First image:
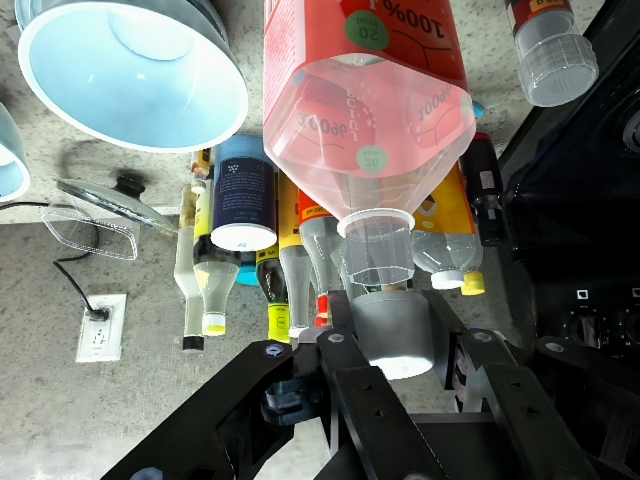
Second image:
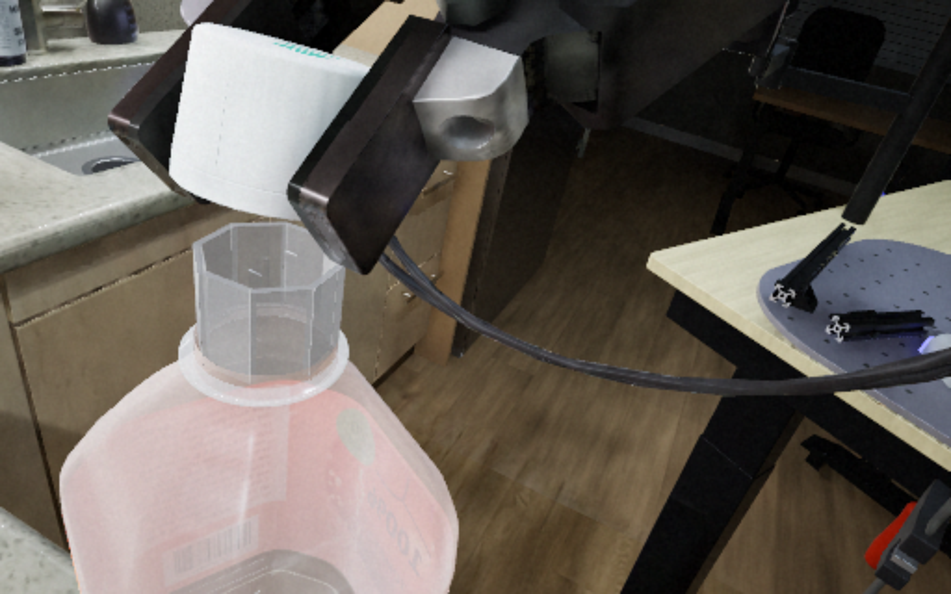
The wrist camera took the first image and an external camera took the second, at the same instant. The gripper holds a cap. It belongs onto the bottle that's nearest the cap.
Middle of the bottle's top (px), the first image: (381,276)
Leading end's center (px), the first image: (385,308)
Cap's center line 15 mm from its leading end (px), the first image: (390,345)
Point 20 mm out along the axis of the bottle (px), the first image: (386,327)
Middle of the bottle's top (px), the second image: (270,254)
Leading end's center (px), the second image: (273,189)
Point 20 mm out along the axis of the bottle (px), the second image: (272,149)
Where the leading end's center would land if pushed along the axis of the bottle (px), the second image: (271,254)
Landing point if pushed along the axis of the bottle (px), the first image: (381,276)
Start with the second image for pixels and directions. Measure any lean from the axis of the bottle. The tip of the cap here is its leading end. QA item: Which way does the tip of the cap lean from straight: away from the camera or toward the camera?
The tip leans 9° toward the camera.
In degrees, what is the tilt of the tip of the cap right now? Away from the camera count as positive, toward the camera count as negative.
-9°
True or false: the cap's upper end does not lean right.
false
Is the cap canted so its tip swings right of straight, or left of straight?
Left
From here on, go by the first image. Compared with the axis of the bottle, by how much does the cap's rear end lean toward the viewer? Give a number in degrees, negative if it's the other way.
11
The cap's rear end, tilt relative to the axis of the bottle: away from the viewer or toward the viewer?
Toward
